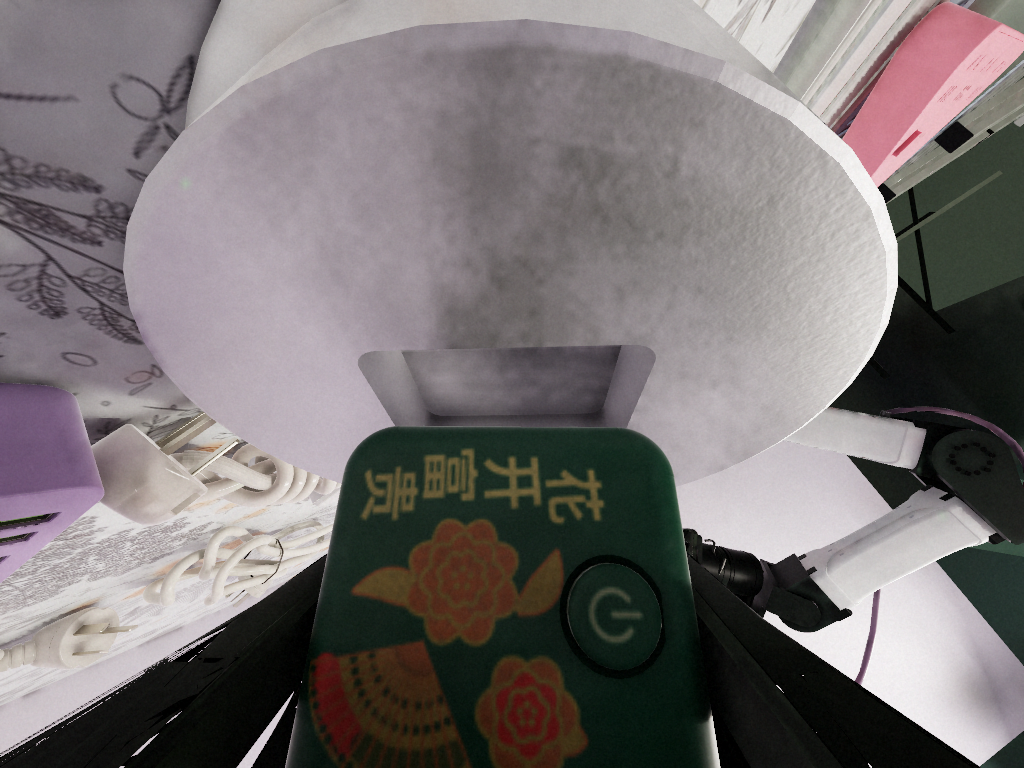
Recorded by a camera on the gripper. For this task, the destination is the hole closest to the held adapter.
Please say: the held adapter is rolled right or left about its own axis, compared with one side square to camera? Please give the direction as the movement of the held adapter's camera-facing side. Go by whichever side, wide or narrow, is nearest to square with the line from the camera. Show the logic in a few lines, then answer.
Across its leading end, its midline runs from (411, 457) to (614, 458)
Square to the camera, that would run from (410, 456) to (613, 459)
So it's rolled about 2° left
Answer: left

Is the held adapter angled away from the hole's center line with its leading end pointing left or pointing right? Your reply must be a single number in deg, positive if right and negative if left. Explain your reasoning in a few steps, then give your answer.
Leading end at (511, 457)
50 mm back along its center line: (507, 722)
If it were straight, that would be at (510, 736)
The difference has a component of 3.0 px left
At about 5.63 px/mm, that's 3.0 / 5.63 = 0.5 mm
Its back end leans asin(0.5 / 50) = 1° that way, so its leading end points right
Answer: 1

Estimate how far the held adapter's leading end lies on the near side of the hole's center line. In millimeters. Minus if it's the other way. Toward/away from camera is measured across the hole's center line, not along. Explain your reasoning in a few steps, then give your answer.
Leading end at (511, 457), hole at (510, 423)
Gap along the axis ≈ 8.7 mm
Pushed straight in, it lands at (512, 425)
Its miss has a component of 2.3 px to the far side
Scale that way ≈ 1.88 px/mm
Offset = 2.3 / 1.88 = 1.2 mm
Answer: -1.2

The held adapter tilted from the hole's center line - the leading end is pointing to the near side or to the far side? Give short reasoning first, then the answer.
If it were straight, the held adapter would be seen about 67° from end-on
It's seen about 76° from end-on
Its back end leans 76 - 67 = 9° to the far side, so its leading end points to the near side
Answer: near side

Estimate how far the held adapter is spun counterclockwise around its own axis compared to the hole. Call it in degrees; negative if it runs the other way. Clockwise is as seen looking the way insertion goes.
-1

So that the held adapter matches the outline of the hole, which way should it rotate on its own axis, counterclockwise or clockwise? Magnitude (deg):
1° counterclockwise
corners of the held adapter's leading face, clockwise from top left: (370, 420), (647, 422), (595, 480), (435, 478)
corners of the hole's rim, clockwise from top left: (348, 351), (662, 344), (609, 467), (422, 469)
